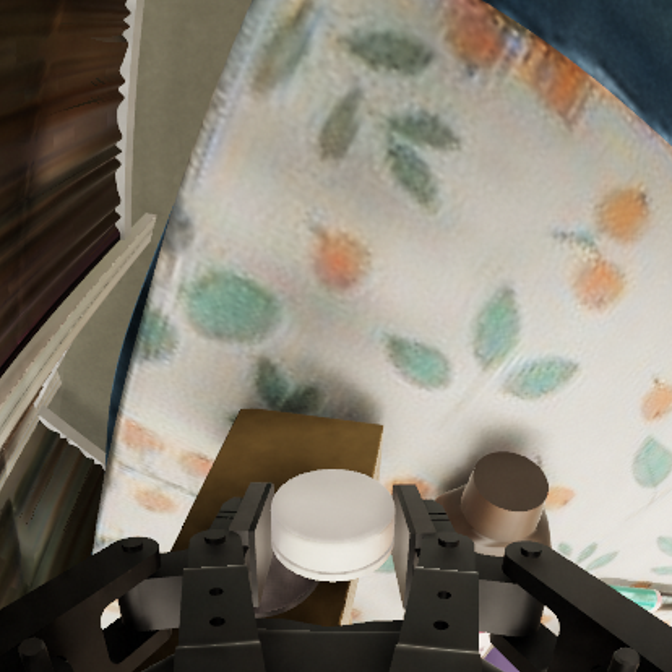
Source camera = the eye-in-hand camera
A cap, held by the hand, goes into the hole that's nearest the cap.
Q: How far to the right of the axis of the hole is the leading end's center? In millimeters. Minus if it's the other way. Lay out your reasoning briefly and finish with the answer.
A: Leading end at (332, 538), hole at (258, 558)
Gap along the axis ≈ 9.4 mm
Pushed straight in, it lands at (332, 555)
Its miss has a component of 74.6 px to the right
Scale that way ≈ 3.13 px/mm
Offset = 74.6 / 3.13 = 23.8 mm
Final answer: +23.8
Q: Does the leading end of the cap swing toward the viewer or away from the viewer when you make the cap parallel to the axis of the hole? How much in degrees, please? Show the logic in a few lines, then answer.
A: If it were straight, the cap would be seen about 35° from end-on
It's seen about 49° from end-on
Its back end leans 49 - 35 = 14° away from the viewer, so its leading end points toward the viewer
Final answer: Away, 14°
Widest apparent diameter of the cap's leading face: 123 px
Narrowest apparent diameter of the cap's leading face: 81 px
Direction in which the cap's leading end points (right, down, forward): [0.02, 0.88, 0.48]
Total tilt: 14°
